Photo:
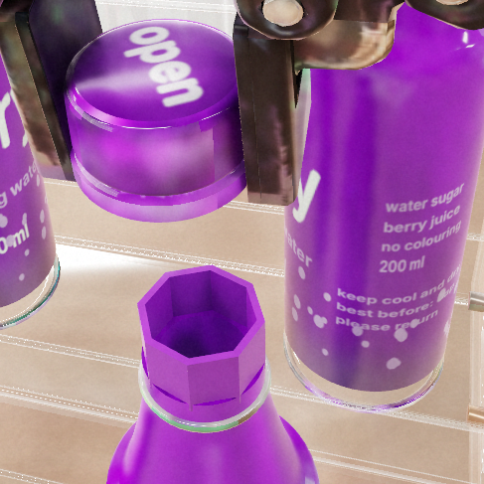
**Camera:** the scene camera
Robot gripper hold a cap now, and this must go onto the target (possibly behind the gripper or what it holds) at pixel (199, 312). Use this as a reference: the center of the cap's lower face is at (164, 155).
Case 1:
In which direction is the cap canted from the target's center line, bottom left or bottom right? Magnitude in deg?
0°
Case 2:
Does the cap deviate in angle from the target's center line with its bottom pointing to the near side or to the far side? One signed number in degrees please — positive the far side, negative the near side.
2
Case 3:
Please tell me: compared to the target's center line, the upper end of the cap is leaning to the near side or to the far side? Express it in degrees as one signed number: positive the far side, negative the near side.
-2
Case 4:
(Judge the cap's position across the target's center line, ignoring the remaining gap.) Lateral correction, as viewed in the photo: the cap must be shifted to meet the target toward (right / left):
Right
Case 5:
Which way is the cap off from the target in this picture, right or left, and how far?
Left, 3.9 mm
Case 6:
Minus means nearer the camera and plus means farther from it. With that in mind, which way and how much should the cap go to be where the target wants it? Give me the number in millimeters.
+2.8 mm
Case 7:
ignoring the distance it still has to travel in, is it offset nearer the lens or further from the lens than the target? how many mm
nearer the lens, 2.8 mm
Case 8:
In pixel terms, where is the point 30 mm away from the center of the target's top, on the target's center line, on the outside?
(191, 194)
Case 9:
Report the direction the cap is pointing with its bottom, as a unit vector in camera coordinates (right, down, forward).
[0.10, 0.77, 0.63]
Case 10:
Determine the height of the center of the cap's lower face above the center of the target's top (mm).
41.4 mm
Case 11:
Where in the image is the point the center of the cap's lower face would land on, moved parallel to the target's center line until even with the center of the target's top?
(179, 325)
